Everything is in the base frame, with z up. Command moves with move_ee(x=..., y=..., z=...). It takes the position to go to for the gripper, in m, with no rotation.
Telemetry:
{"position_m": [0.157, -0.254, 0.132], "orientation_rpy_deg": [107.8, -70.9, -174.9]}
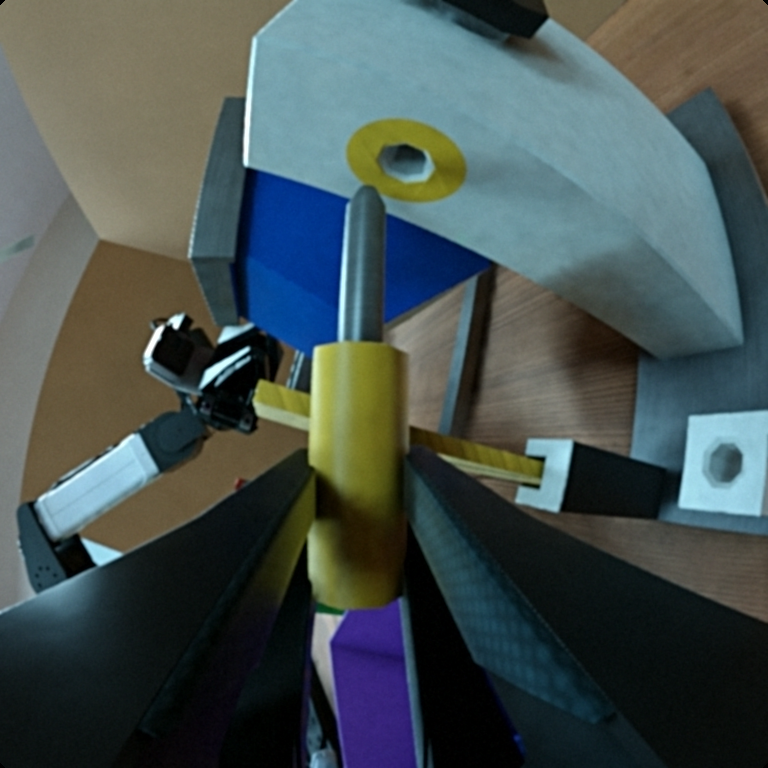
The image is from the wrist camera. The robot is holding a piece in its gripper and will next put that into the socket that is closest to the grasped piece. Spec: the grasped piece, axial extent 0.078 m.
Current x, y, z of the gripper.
[0.157, -0.254, 0.132]
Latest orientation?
[107.8, -70.9, -174.9]
